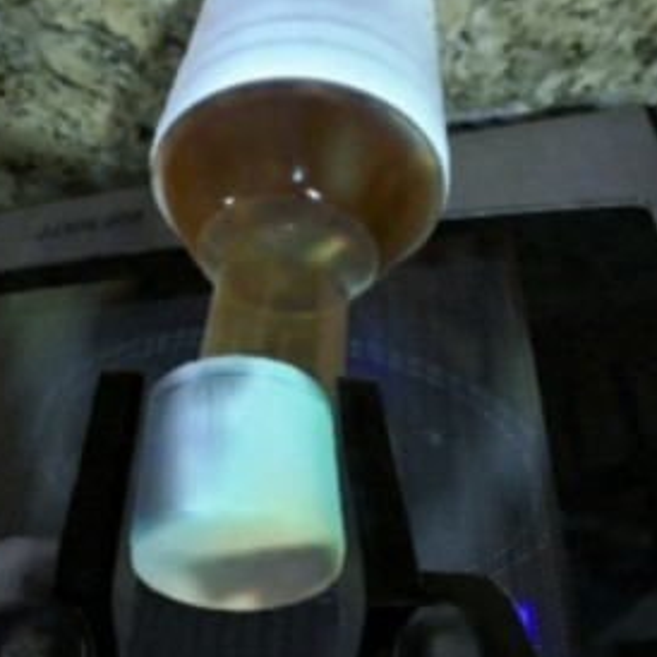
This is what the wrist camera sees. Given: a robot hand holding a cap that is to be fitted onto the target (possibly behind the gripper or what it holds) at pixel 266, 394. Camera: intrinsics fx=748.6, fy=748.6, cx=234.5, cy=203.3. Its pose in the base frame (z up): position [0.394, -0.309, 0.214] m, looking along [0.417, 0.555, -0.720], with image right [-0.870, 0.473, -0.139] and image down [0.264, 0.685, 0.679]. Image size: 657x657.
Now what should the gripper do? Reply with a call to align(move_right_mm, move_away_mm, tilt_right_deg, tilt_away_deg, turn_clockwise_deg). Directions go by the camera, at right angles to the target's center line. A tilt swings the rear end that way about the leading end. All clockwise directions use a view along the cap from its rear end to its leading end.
align(4.2, 0.4, -7, 4, 0)

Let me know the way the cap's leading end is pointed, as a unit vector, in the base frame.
[0.14, 0.00, -0.99]

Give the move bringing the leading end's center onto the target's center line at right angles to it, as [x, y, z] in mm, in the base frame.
[-3.3, 2.5, 0.0]

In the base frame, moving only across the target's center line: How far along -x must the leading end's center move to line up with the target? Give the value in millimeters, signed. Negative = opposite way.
3

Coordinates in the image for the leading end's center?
(238, 415)

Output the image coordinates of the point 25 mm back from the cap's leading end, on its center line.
(235, 572)

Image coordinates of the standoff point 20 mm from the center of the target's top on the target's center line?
(252, 511)

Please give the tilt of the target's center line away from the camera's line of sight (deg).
58°

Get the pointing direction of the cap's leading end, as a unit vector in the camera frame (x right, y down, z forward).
[0.02, -0.64, 0.77]

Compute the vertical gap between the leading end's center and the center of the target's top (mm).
5 mm

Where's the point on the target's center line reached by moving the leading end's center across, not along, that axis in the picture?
(263, 420)

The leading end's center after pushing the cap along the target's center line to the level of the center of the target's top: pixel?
(242, 389)

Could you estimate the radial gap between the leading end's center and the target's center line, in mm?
4 mm
